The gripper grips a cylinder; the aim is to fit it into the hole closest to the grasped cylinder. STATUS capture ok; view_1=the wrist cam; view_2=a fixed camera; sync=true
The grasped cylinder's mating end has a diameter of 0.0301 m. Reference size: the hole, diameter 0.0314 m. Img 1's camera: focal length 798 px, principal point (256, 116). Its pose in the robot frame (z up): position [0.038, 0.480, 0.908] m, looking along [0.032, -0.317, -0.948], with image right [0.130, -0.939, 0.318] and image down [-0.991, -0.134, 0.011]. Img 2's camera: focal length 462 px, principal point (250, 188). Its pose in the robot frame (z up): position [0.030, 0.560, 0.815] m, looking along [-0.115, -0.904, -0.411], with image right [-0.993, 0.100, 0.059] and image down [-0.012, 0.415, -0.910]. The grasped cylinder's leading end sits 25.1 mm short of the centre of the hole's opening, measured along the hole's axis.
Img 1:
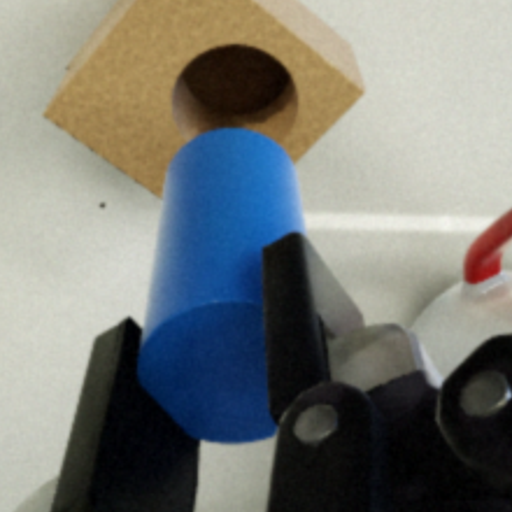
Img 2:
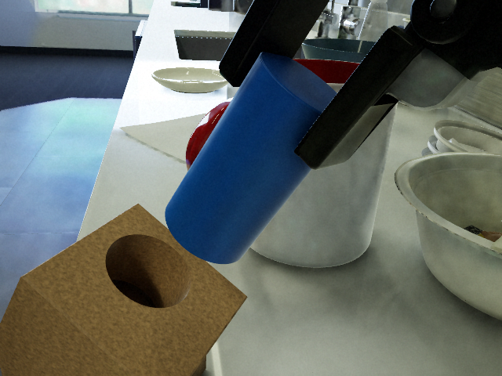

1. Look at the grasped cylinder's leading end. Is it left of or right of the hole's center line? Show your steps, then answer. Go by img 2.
Leading end at (206, 228), hole at (150, 269)
Gap along the axis ≈ 25.1 mm
Pushed straight in, it lands at (173, 274)
Its miss has a component of 22.1 px right
Scale that way ≈ 2.84 px/mm
Offset = 22.1 / 2.84 = 7.8 mm
Answer: right

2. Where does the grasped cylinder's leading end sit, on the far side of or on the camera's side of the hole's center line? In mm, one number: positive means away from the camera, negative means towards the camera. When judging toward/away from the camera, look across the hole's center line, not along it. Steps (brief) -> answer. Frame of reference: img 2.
Img 2: leading end at (206, 228), hole at (150, 269)
Img 1: leading end at (231, 187), hole at (234, 105)
Let g be the gap along the axis, d the offset away from img 2's camera, and s the offset to the right in img 2
s ≈ 7.8 mm
In img 2 it looks 20.4 mm out along the axis: 0.7 g + 0.72 d - 0.02 s = 20.4
In img 1 it looks 0.1 mm across the axis (right is positive): 0.88 d - 0.47 s = 0.1
Solving: g = 25.0 mm, d = 4.3 mm
Answer: 4.3

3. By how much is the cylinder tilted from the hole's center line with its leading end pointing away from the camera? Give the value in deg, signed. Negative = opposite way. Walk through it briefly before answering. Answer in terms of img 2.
Leading end at (206, 228)
50 mm back along its center line: (291, 109)
If it were straight, that would be at (291, 111)
The difference has a component of 1.4 px away from the camera
At about 1.28 px/mm, that's 1.4 / 1.28 = 1.1 mm
Its tail end leans asin(1.1 / 50) = 1° that way, so its leading end points towards the camera
Answer: -1
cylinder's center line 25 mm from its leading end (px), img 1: (231, 253)
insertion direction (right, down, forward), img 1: [-0.01, -0.42, 0.91]
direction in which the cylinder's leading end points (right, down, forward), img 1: [-0.02, -0.43, 0.90]
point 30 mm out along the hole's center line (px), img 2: (188, 211)
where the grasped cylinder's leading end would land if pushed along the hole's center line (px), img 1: (233, 137)

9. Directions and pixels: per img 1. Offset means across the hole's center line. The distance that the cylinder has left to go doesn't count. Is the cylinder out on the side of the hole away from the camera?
Yes
